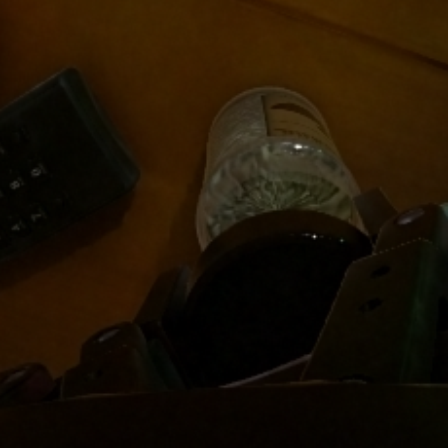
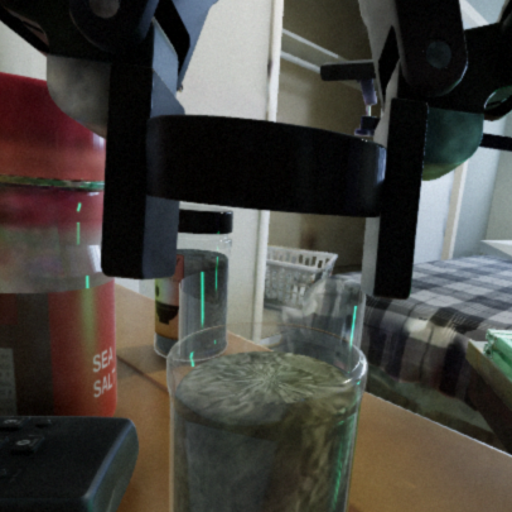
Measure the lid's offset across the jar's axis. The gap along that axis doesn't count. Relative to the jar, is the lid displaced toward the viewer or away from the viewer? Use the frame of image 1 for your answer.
Away from the viewer
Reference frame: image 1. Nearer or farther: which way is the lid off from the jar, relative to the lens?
Farther
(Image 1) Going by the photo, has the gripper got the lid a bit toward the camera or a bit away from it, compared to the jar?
A bit away from the camera, 4.6 mm.
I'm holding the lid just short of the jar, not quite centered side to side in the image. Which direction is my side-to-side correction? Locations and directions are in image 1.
Rightward.
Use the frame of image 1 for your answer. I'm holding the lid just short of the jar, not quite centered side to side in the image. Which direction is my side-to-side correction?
Rightward.
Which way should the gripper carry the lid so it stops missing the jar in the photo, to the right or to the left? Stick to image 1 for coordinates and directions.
It should carry it to the right.
